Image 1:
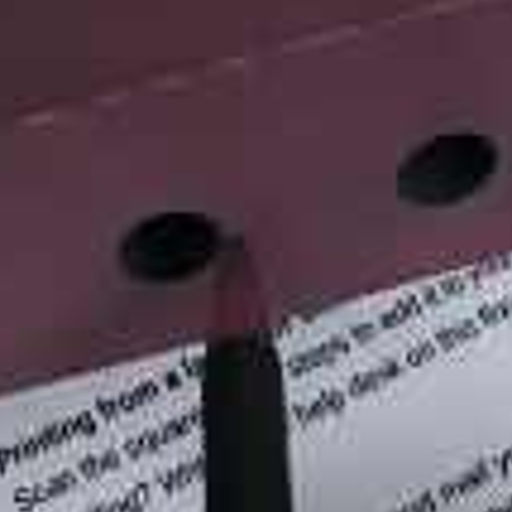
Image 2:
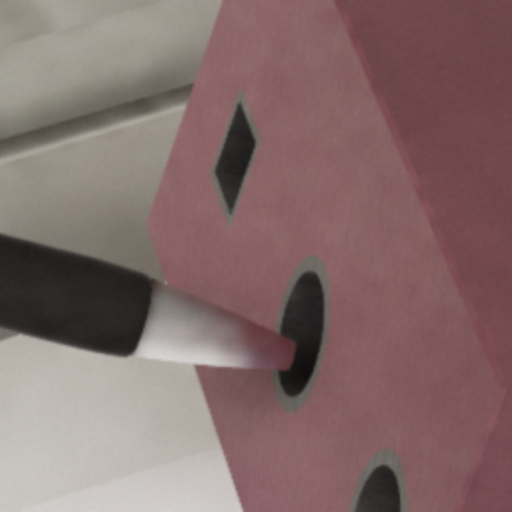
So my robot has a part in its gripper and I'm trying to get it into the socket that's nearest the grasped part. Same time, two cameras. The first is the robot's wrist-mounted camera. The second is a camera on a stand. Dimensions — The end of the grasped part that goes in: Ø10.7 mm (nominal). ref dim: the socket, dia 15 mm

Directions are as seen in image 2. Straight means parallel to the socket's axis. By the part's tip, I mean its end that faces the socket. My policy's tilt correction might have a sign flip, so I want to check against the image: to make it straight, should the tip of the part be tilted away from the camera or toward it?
The tip should be tilted away from the camera.

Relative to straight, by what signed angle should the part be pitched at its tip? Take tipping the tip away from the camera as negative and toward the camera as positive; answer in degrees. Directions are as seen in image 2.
-9°

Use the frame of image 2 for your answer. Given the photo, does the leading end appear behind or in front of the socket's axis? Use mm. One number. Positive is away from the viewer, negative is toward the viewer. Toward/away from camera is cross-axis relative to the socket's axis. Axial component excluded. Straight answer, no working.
-9.0

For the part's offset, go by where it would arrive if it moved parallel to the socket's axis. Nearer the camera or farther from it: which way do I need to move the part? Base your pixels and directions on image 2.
Farther from it.

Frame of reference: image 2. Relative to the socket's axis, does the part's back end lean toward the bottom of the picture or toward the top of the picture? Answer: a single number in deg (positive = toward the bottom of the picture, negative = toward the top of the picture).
-5

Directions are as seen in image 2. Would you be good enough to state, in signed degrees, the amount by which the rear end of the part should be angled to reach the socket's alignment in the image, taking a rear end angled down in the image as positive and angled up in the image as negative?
+5°
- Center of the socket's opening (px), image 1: x=169, y=248
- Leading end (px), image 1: x=236, y=242
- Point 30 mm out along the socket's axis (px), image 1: x=213, y=429
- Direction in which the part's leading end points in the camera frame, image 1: [-0.04, -0.76, 0.64]
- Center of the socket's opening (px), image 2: x=300, y=334
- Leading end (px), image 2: x=291, y=356
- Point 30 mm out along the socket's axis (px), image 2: x=59, y=294
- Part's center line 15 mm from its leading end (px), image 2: x=167, y=323
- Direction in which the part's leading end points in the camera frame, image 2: [0.96, 0.25, 0.09]
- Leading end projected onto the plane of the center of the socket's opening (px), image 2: x=322, y=361
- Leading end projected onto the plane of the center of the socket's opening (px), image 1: x=230, y=221
